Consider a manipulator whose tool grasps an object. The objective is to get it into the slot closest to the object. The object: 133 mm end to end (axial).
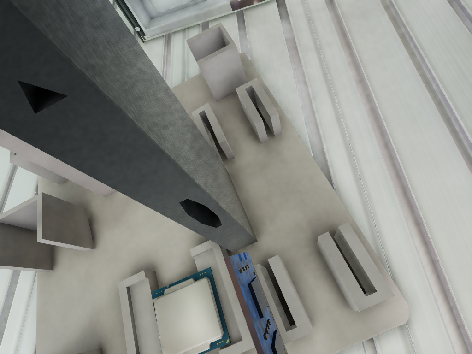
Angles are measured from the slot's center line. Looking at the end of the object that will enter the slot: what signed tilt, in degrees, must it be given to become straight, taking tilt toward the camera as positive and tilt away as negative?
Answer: -12°
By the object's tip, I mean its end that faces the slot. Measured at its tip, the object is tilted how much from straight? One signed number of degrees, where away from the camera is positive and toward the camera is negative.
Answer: -12°
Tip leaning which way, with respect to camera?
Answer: Toward the camera.
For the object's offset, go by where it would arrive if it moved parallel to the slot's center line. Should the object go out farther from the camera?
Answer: Yes
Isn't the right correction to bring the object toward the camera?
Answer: No
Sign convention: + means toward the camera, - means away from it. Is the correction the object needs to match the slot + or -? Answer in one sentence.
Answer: The correction is -.
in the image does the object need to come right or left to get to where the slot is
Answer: left
